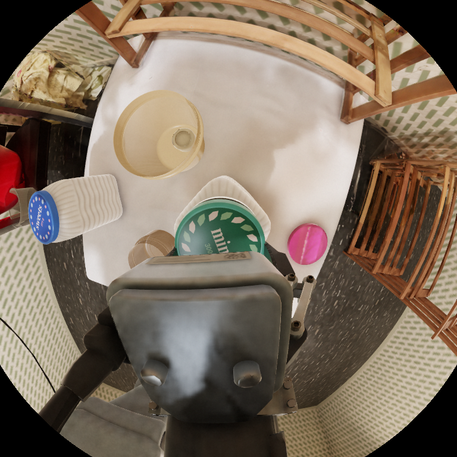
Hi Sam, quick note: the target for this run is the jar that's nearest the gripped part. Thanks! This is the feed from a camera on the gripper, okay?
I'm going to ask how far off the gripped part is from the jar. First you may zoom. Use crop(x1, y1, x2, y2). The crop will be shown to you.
crop(140, 170, 310, 340)
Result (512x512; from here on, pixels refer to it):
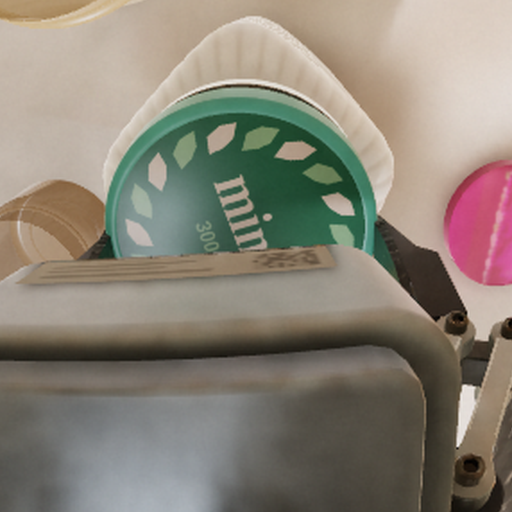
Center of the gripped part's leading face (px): (241, 218)
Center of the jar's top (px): (243, 209)
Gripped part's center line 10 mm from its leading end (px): (240, 231)
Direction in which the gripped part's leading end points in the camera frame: [-0.01, -0.36, 0.93]
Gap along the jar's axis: 6 mm
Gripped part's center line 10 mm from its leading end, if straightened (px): (239, 229)
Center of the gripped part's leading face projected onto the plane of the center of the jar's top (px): (242, 212)
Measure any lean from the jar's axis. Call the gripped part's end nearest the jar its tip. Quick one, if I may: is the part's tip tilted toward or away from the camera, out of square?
Toward
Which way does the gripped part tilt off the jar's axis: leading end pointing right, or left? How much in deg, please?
Left, 1.4°
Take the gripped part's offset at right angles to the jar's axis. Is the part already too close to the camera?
No
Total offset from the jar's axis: 1 mm
